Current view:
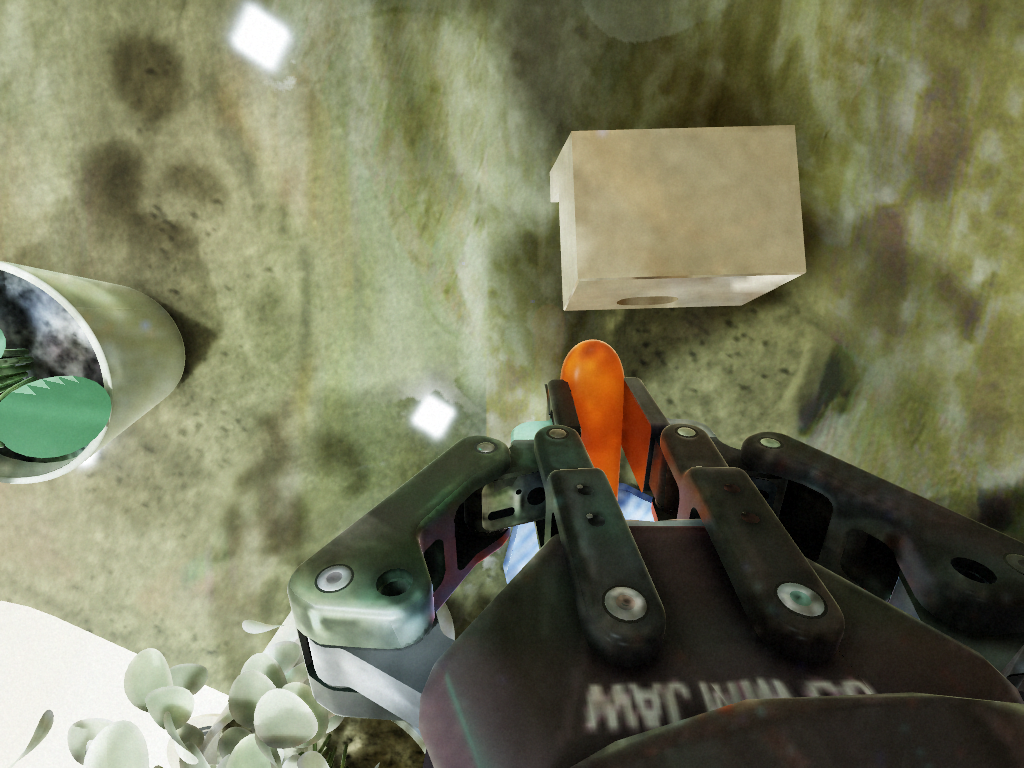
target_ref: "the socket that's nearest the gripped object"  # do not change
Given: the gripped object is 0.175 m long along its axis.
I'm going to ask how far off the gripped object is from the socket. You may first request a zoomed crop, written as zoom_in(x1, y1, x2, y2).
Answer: zoom_in(340, 210, 700, 570)
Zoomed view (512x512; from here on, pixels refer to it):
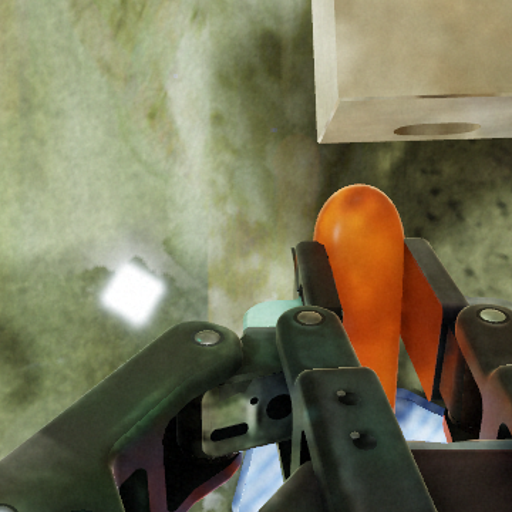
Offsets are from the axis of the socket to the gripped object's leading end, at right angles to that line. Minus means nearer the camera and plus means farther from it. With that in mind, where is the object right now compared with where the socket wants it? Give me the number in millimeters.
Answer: -18.5 mm
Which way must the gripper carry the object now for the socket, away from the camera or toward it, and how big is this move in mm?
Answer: Away from the camera, 18.5 mm.
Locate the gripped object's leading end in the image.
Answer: (357, 184)
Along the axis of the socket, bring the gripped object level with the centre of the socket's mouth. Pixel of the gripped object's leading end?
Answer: (354, 118)
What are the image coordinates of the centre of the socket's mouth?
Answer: (436, 129)
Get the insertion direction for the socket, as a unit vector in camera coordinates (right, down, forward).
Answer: [-0.03, -1.00, 0.08]
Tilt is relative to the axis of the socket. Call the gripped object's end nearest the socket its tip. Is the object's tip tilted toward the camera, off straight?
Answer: Yes.
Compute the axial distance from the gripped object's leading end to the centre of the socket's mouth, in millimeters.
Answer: 15.9 mm
